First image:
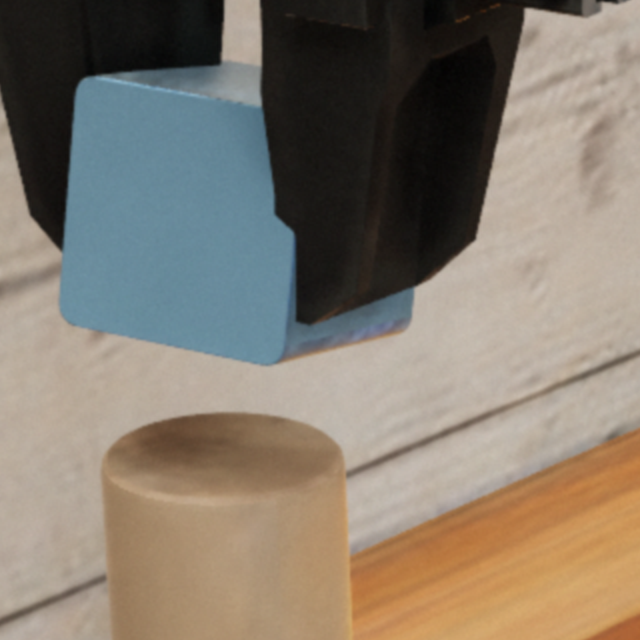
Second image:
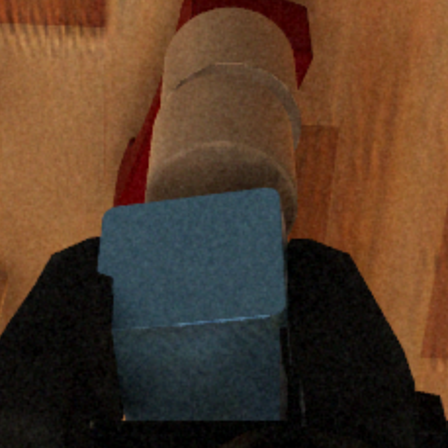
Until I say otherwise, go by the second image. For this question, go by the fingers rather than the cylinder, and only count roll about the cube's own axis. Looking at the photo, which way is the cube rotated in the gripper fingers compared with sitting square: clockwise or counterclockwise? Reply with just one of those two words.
counterclockwise
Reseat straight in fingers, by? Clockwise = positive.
+8°
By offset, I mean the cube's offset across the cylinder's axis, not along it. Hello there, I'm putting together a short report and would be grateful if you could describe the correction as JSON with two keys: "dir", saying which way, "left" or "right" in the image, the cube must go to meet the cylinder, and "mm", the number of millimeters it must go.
{"dir": "right", "mm": 3}
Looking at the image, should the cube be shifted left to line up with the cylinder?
No
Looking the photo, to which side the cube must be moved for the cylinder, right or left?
Right
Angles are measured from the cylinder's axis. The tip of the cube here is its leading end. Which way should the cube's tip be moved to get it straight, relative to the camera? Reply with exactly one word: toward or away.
away
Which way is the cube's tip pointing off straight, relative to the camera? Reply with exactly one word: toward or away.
toward
